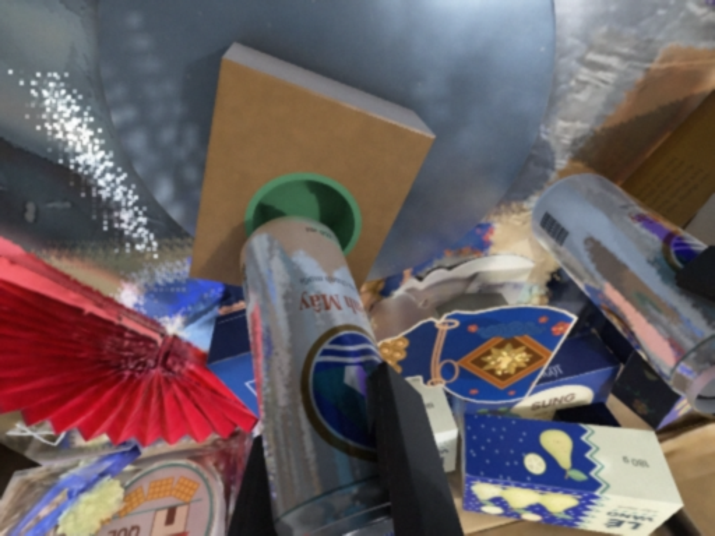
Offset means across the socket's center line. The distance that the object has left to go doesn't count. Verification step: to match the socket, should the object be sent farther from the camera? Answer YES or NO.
NO

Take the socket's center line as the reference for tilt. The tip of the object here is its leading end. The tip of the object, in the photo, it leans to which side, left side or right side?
left

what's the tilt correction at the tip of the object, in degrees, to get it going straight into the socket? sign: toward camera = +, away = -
-10°

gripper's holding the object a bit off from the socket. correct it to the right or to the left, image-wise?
to the right
